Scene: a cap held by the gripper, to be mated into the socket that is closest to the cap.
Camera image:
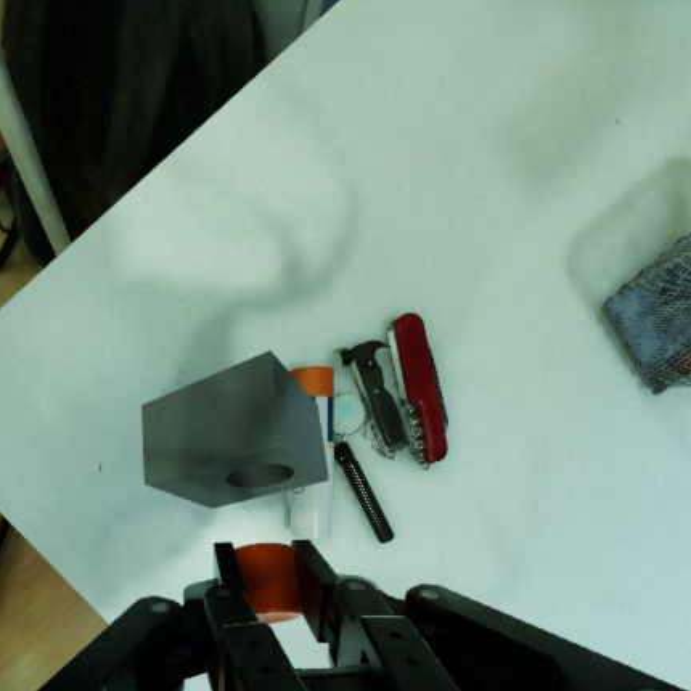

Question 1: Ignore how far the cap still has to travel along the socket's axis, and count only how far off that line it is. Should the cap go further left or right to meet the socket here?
right
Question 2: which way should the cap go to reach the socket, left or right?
right
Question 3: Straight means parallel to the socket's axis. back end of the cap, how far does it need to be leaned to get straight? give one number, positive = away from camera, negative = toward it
+8°
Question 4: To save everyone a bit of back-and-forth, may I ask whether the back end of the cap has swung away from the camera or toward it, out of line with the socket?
Toward
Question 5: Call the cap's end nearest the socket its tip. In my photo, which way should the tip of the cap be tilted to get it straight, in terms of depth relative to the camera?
Toward the camera
